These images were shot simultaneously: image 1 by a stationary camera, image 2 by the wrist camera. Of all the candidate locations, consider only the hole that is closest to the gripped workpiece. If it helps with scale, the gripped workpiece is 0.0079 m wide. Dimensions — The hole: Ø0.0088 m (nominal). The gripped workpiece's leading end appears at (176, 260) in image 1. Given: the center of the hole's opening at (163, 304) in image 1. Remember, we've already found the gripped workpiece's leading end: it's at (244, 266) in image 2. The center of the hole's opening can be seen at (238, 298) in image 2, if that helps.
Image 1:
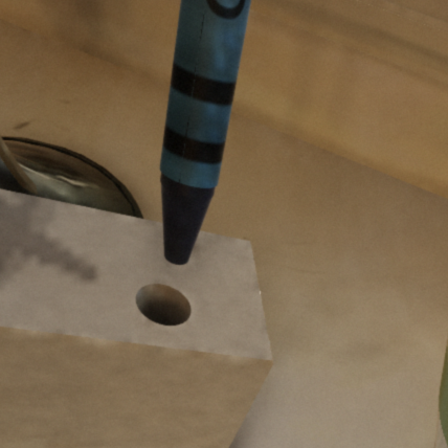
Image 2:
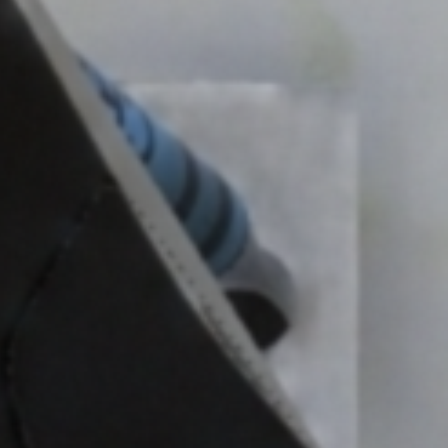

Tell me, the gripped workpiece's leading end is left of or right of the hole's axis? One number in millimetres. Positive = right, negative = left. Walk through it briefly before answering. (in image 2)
Leading end at (244, 266), hole at (238, 298)
Gap along the axis ≈ 9.6 mm
Pushed straight in, it lands at (242, 301)
Its miss has a component of 4.1 px right
Scale that way ≈ 13.23 px/mm
Offset = 4.1 / 13.23 = 0.3 mm
Answer: 0.3
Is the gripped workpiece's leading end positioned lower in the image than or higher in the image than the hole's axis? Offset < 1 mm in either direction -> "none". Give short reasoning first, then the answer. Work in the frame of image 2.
Leading end at (244, 266), hole at (238, 298)
Gap along the axis ≈ 9.6 mm
Pushed straight in, it lands at (242, 301)
Its miss has a component of 2.6 px down in the image
Scale that way ≈ 12.86 px/mm
Offset = 2.6 / 12.86 = 0.2 mm
Answer: none
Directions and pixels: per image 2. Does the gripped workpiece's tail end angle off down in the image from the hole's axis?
Yes
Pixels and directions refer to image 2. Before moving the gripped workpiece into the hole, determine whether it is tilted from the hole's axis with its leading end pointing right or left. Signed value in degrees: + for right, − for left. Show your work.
Leading end at (244, 266)
10 mm back along its center line: (202, 233)
If it were straight, that would be at (245, 227)
The difference has a component of 43.8 px left
At about 14.52 px/mm, that's 43.8 / 14.52 = 3.0 mm
Its tail end leans asin(3.0 / 10) = 17° that way, so its leading end points right
Answer: 17
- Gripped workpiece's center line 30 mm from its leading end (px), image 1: (211, 28)
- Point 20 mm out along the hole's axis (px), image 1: (193, 203)
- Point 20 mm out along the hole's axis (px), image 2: (241, 222)
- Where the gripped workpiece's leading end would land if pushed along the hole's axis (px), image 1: (162, 305)
